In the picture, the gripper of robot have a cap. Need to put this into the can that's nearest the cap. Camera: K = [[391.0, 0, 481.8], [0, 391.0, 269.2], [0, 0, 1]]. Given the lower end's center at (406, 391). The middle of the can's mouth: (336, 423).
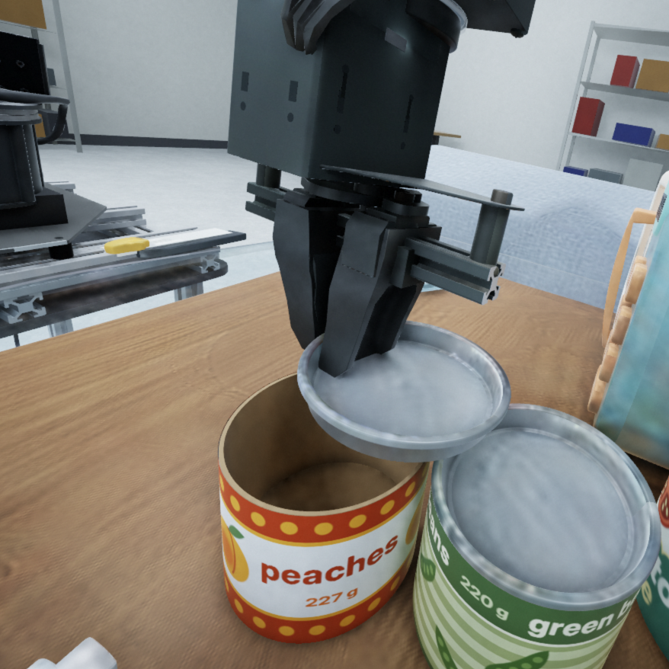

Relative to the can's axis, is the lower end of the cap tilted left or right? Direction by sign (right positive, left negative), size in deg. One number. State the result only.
-4
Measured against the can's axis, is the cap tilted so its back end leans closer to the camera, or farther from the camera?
farther
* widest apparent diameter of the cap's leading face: 190 px
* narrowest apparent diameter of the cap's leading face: 117 px
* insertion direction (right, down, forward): [-0.18, 0.93, 0.34]
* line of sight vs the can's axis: 48 deg
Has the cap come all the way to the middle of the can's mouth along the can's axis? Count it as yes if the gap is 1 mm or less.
no
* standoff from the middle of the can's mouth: 14.9 mm
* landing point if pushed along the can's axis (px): (401, 426)
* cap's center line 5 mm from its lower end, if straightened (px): (407, 378)
